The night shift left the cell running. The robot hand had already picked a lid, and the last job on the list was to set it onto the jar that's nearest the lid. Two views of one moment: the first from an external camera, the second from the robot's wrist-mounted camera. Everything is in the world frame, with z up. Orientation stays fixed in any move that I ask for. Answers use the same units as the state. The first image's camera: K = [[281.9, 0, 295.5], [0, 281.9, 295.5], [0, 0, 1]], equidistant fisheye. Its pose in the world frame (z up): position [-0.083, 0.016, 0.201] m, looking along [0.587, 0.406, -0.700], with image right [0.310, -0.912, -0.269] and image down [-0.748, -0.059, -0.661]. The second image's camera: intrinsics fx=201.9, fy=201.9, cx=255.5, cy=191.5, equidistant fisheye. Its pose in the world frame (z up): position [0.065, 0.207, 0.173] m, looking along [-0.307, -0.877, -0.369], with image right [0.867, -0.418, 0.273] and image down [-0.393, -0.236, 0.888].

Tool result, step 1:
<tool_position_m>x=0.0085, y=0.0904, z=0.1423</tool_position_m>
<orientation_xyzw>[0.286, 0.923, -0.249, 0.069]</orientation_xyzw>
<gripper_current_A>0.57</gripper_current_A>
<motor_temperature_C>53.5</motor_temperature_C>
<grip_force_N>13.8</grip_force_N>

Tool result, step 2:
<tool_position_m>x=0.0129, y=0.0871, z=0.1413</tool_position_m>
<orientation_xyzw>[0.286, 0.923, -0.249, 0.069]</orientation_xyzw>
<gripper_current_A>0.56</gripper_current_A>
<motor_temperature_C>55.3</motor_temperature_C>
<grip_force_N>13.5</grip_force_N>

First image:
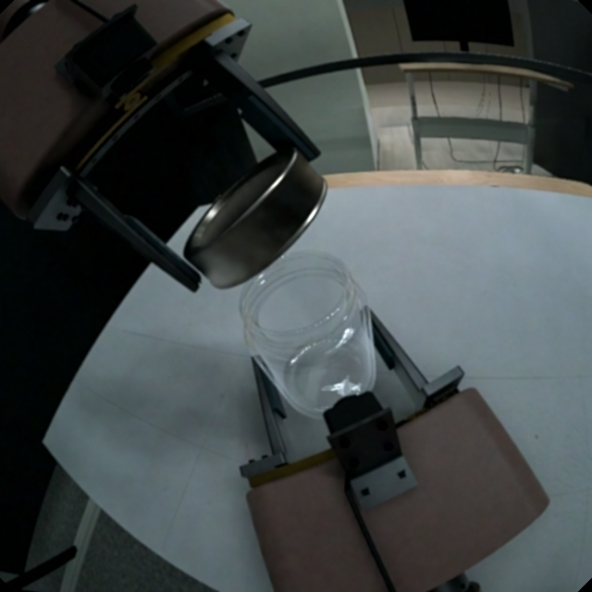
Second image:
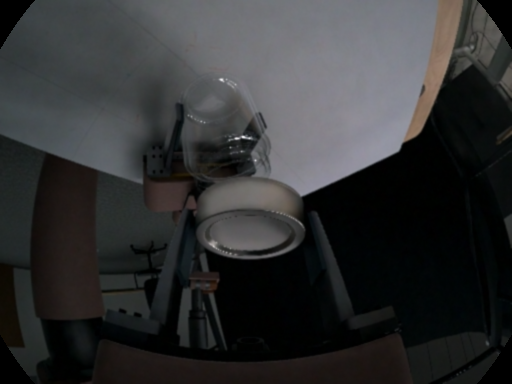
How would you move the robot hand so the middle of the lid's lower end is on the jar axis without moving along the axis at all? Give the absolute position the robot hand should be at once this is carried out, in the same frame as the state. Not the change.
x=0.0040, y=0.0785, z=0.1413

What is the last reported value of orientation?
[0.286, 0.923, -0.249, 0.069]

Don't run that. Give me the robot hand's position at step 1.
x=0.0085, y=0.0904, z=0.1423
